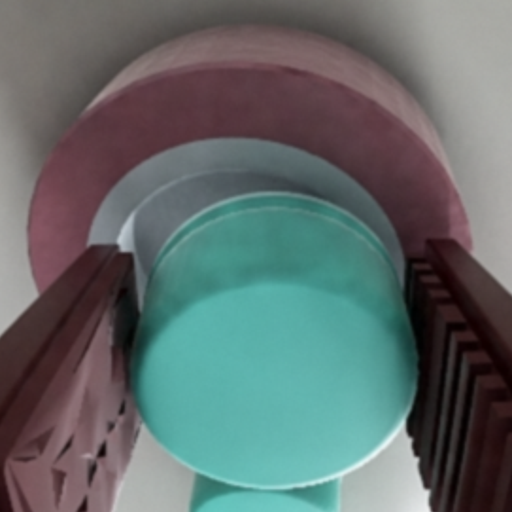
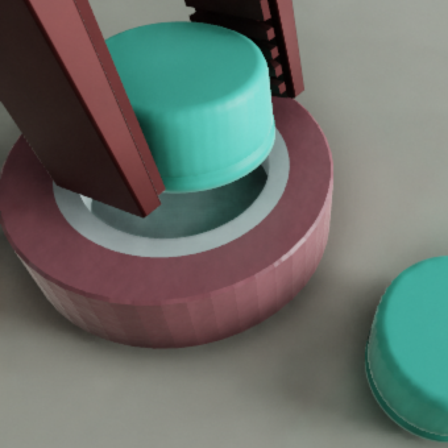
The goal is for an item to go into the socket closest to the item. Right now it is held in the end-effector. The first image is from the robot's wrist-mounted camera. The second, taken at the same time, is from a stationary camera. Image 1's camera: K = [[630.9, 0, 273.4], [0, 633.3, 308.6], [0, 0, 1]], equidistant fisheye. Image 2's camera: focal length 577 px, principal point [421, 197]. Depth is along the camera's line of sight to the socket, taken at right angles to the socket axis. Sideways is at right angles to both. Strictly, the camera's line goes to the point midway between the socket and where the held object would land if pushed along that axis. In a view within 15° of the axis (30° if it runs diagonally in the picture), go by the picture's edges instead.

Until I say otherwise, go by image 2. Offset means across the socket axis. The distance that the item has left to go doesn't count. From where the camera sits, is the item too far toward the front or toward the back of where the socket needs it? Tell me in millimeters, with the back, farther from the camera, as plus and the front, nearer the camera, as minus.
+3.0 mm
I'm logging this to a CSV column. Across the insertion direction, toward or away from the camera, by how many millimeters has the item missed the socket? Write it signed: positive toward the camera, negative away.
-3.0
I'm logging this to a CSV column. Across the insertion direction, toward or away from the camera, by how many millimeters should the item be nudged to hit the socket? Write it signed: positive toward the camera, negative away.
3.0
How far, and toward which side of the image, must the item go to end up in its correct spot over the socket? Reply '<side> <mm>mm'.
left 3.5mm
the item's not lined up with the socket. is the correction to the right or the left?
to the left
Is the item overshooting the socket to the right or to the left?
right
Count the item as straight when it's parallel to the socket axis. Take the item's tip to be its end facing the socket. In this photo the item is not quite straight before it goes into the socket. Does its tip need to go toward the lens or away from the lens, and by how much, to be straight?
Away from the lens, 8°
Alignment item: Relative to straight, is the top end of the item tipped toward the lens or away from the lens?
The top end is tipped 8° away from the lens.
